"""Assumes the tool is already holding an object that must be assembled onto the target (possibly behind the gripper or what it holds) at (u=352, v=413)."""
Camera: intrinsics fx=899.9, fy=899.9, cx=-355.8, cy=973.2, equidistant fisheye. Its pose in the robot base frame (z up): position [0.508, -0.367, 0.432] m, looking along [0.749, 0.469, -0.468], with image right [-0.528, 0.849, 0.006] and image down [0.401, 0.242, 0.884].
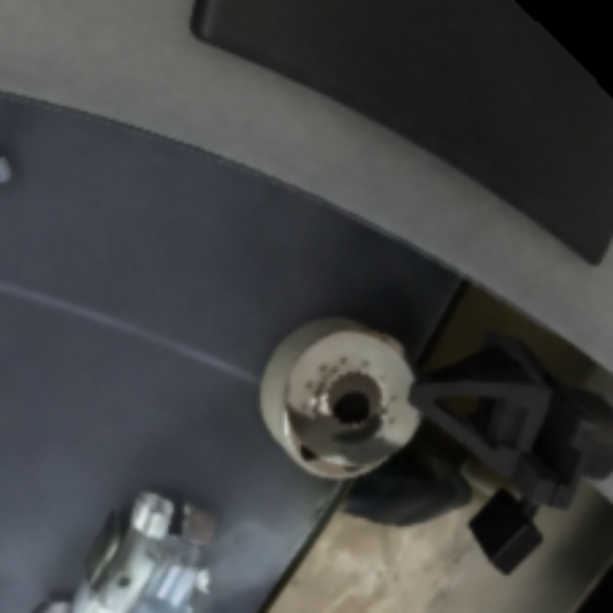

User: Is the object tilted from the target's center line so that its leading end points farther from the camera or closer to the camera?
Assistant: farther
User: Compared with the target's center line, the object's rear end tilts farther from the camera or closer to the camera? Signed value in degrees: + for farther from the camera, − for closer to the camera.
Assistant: -9
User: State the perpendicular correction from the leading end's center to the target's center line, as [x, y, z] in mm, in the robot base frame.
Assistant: [1.0, 33.1, 0.0]
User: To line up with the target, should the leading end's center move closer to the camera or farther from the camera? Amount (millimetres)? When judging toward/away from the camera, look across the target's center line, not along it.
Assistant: Hard to tell from this view: probably between 28.0 mm farther and 38.0 mm farther. A closer look or another angle would help.
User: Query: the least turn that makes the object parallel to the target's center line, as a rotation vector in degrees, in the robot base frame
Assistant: [-7, -9, 0]
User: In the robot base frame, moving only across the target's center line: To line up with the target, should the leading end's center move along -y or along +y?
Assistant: +y
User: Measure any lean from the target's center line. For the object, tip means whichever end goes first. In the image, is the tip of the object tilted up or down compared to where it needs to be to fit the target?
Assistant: up
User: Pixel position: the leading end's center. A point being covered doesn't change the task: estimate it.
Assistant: x=355, y=398
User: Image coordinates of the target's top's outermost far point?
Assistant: x=393, y=453
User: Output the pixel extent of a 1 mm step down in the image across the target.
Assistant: 1.4
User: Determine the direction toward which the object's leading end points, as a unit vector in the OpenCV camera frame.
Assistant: [0.18, -0.90, 0.40]
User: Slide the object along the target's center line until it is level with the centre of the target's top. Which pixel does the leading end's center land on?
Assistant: x=331, y=376
